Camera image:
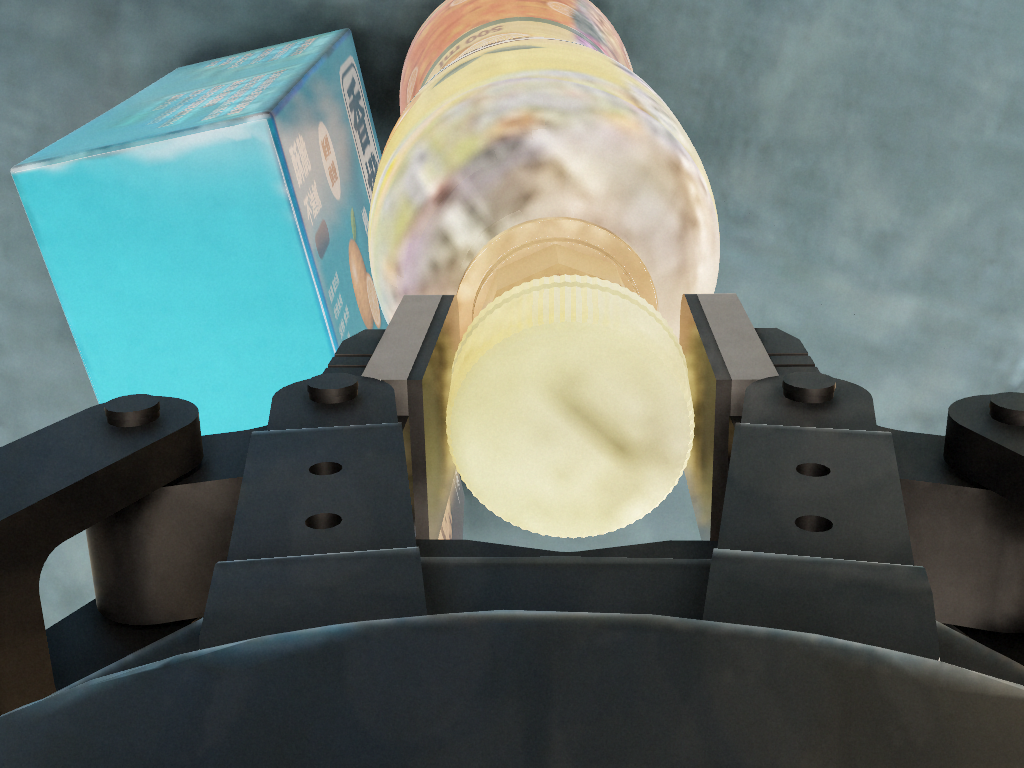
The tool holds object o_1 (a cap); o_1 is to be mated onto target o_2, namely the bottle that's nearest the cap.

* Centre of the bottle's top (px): (560, 345)
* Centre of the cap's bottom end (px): (569, 386)
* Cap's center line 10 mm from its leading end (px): (568, 419)
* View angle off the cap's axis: 23.8°
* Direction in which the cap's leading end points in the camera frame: [0.05, -0.40, 0.91]
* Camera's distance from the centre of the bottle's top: 18.0 cm
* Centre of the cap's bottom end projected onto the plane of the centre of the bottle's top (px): (561, 328)
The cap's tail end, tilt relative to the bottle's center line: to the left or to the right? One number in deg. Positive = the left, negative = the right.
+3.6
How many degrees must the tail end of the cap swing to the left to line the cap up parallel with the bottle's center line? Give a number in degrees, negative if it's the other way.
-3.6
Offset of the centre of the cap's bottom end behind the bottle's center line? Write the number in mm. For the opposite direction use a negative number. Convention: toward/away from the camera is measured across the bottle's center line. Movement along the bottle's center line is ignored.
-2.7
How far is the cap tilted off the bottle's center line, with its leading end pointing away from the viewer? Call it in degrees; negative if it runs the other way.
-0.8
